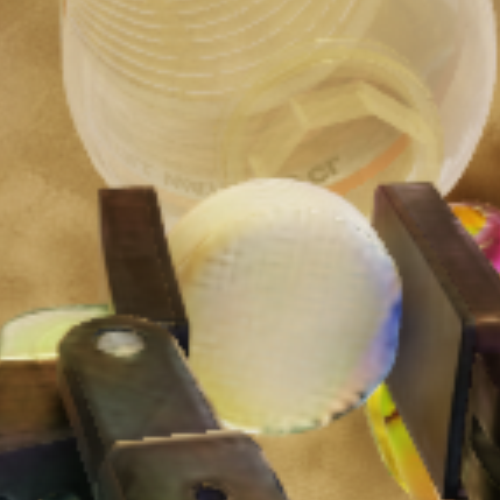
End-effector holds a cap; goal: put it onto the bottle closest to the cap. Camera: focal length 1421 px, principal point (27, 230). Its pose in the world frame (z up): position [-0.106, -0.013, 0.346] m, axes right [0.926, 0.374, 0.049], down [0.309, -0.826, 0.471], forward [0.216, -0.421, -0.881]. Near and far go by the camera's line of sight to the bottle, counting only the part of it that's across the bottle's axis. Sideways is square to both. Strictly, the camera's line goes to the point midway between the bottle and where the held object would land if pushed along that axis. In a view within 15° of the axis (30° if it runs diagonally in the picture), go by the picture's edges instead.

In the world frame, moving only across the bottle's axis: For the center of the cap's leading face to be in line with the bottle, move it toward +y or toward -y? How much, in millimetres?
11.9 mm +y
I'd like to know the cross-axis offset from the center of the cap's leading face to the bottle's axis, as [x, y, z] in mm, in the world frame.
[8.2, 11.9, 0.0]
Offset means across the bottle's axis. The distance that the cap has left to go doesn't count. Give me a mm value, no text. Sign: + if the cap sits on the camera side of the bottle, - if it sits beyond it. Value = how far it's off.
-1.7
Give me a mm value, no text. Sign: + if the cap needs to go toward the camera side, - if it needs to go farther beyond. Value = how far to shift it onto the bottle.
1.7
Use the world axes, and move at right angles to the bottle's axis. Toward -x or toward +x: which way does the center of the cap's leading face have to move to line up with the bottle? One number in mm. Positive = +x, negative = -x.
8.2
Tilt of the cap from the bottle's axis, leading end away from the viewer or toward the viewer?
Away
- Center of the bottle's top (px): (350, 191)
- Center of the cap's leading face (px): (267, 292)
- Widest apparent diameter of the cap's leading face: 244 px
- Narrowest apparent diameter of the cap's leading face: 220 px
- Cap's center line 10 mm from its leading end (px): (282, 326)
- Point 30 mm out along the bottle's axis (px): (421, 317)
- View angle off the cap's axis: 25°
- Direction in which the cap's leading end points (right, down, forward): [-0.02, -0.34, 0.94]
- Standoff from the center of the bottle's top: 10.9 mm
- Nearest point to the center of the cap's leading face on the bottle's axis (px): (373, 232)
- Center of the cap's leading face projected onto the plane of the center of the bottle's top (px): (250, 249)
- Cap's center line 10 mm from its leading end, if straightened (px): (284, 337)
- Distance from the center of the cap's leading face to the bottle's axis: 14.4 mm
